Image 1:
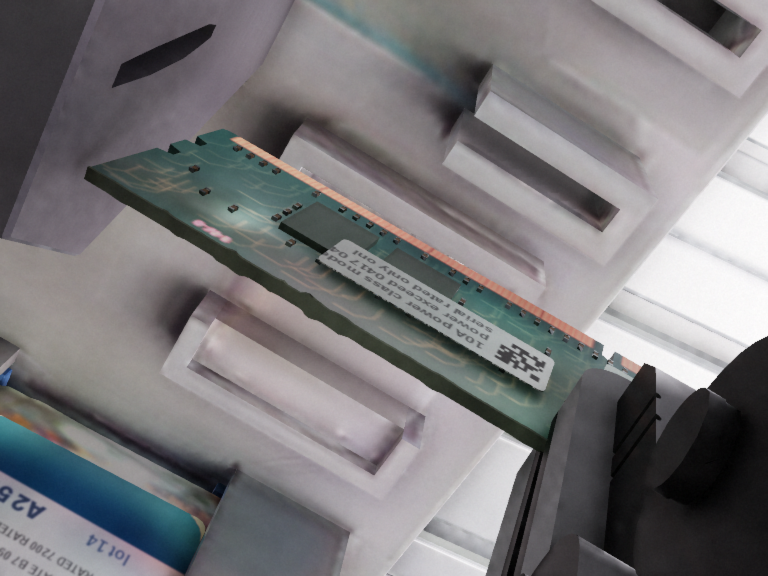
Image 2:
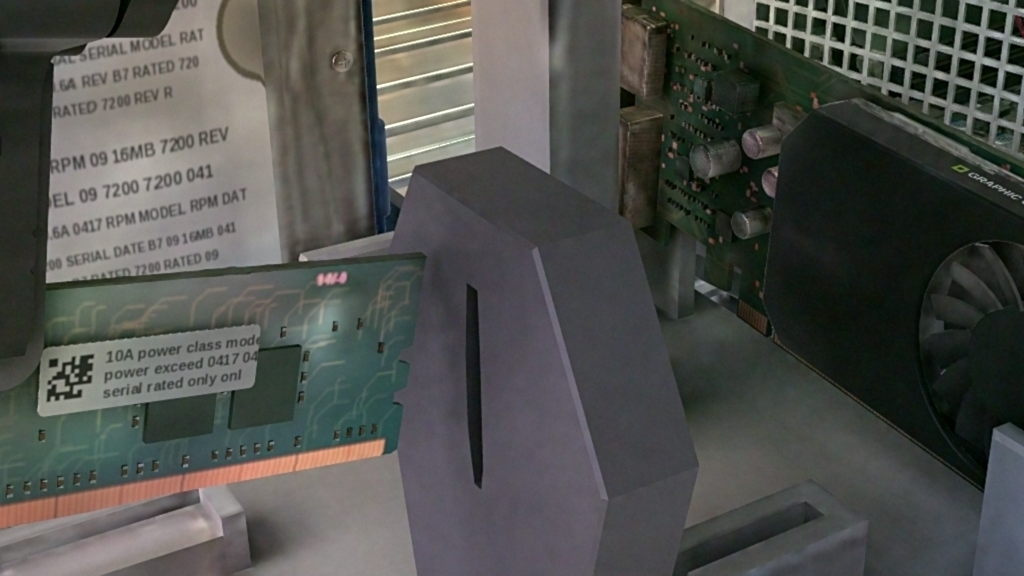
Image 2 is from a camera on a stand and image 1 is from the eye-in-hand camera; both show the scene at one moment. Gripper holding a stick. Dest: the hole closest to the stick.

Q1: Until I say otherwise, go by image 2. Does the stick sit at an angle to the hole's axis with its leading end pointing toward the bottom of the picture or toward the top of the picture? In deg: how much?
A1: 7.0° down

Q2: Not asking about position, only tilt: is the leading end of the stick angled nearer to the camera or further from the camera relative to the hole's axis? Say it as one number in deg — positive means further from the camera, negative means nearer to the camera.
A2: 11.5

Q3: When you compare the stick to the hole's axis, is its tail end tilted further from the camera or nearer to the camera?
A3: nearer

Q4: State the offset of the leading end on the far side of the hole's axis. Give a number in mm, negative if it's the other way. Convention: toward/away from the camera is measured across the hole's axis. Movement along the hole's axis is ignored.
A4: 8.0

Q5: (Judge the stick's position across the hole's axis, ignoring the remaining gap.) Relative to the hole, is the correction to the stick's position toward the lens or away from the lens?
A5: Toward the lens

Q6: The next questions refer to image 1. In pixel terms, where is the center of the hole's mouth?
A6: (170, 53)

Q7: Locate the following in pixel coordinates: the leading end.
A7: (162, 149)

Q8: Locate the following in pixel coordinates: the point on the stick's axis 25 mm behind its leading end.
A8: (332, 249)

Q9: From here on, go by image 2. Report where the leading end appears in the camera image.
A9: (409, 354)

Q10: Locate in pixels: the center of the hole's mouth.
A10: (473, 389)

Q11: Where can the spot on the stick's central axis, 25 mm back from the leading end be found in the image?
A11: (252, 375)

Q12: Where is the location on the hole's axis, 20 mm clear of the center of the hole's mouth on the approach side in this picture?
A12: (342, 430)

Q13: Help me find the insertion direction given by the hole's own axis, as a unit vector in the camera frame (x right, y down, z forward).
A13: [0.86, -0.24, 0.46]

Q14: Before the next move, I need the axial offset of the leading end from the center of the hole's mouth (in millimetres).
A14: 4.4

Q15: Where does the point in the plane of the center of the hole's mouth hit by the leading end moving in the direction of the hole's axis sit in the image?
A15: (436, 346)

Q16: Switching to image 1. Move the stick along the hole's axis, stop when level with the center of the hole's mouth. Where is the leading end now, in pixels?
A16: (131, 130)

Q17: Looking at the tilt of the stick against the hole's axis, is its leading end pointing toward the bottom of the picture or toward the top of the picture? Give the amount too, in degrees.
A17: 0.9° down
